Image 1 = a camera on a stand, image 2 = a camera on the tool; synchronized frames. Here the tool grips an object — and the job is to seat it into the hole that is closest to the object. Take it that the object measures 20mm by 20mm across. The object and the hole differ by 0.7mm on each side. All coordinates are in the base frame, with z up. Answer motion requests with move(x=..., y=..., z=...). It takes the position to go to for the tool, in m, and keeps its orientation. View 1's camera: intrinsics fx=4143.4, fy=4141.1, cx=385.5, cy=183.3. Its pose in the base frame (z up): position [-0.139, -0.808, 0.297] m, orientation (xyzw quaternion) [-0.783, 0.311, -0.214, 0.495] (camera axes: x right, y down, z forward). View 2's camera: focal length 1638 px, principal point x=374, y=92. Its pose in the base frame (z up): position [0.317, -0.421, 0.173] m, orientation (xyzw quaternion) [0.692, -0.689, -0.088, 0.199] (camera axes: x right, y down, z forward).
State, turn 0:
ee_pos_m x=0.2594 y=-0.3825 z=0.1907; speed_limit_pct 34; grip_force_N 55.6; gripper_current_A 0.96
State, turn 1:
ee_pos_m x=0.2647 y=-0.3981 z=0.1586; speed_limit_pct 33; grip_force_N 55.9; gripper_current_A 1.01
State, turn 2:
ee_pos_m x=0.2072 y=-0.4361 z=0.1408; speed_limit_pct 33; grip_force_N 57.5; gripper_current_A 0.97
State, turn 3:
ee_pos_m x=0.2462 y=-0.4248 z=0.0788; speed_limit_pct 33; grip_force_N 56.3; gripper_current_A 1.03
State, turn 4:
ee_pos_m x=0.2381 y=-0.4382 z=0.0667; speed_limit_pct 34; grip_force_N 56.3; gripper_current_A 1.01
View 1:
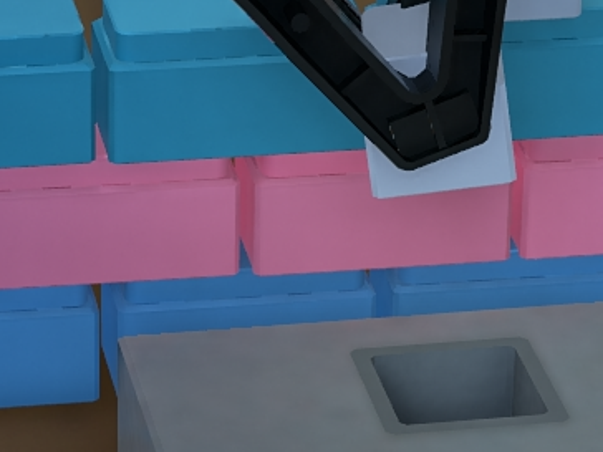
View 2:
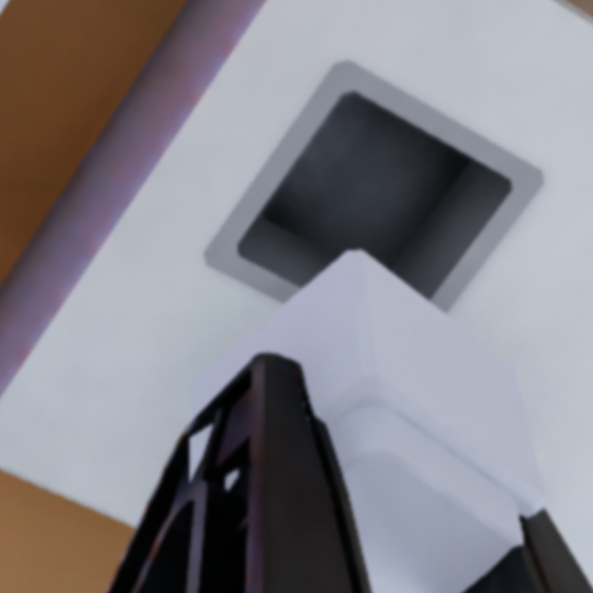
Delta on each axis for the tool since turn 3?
x=-0.0081 y=-0.0134 z=-0.0121
